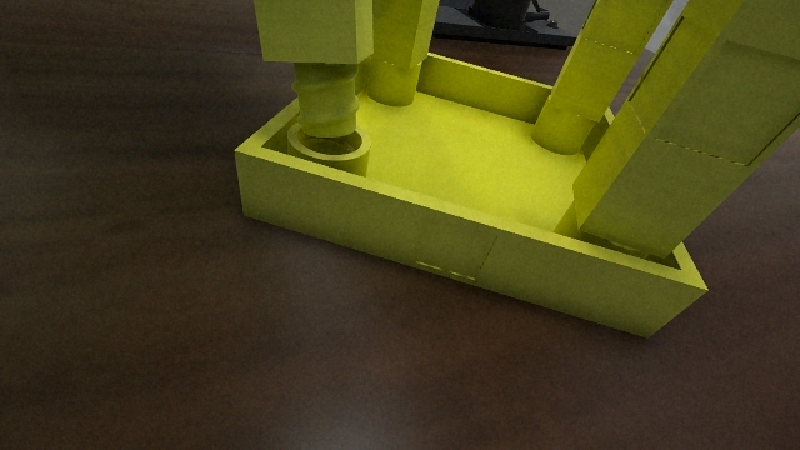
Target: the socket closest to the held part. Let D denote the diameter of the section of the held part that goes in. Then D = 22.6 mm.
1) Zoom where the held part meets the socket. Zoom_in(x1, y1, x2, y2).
zoom_in(210, 0, 430, 220)
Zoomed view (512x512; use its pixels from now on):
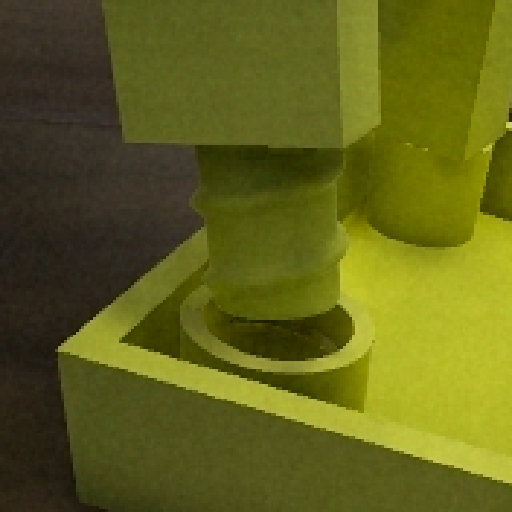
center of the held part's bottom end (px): [278, 301]
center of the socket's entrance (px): [280, 319]
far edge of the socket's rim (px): [282, 283]
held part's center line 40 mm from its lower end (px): [253, 15]
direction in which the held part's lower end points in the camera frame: [-0.02, 0.85, 0.52]
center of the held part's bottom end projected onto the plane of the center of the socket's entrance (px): [277, 320]
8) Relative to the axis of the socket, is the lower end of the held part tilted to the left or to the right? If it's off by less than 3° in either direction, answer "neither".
right
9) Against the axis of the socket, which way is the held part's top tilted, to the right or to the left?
left
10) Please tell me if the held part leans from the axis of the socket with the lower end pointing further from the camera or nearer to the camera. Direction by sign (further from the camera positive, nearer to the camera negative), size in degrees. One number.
-12.2
